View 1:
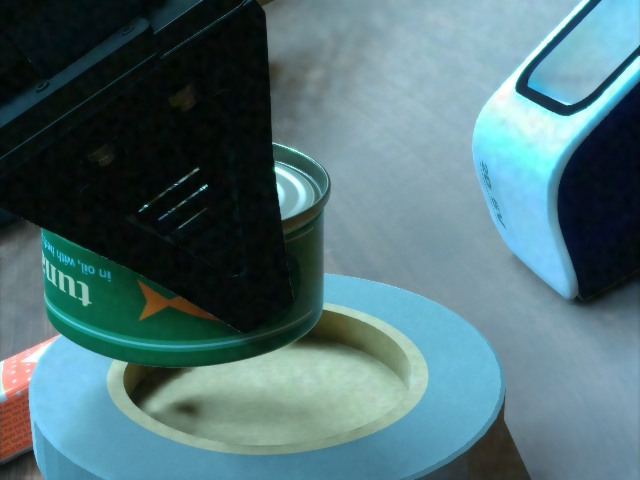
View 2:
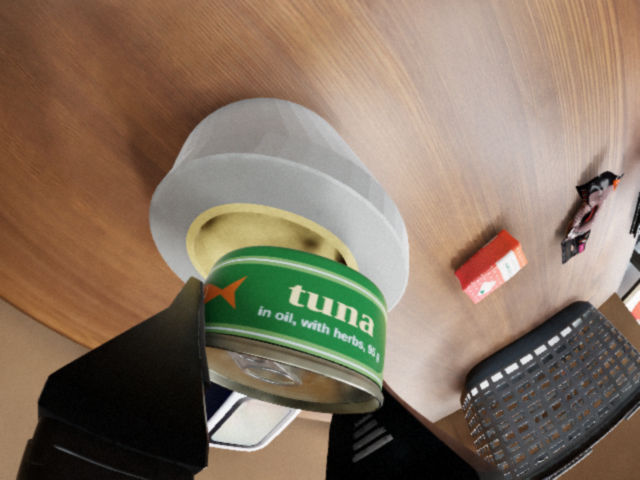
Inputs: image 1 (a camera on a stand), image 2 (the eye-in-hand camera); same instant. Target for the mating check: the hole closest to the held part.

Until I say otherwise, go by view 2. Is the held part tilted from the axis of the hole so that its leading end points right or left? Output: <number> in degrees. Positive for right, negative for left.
0
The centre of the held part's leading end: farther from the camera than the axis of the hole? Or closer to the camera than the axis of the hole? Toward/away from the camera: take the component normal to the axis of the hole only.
Closer
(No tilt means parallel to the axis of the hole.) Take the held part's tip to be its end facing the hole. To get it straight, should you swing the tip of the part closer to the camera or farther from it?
farther
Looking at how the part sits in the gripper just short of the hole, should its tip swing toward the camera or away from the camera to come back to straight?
Its tip should swing 2° away from the camera.
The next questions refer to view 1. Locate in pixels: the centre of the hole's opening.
x=268, y=369
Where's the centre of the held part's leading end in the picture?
x=186, y=307
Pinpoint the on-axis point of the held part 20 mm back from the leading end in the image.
x=184, y=238
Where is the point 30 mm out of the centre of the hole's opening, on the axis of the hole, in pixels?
x=266, y=269
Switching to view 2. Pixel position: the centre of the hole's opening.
x=268, y=272
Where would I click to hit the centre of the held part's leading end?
x=296, y=301
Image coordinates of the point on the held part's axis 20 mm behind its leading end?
x=284, y=347
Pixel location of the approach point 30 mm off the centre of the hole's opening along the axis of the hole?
x=249, y=328
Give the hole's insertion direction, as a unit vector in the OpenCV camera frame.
[0.17, -0.73, 0.66]
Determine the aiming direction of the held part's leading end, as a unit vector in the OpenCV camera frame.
[0.19, -0.74, 0.64]
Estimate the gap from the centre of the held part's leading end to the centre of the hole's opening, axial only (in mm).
19.5
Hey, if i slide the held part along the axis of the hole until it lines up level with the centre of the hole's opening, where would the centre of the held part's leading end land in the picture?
x=306, y=264
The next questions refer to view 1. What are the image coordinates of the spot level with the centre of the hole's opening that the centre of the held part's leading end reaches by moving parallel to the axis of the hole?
x=189, y=370
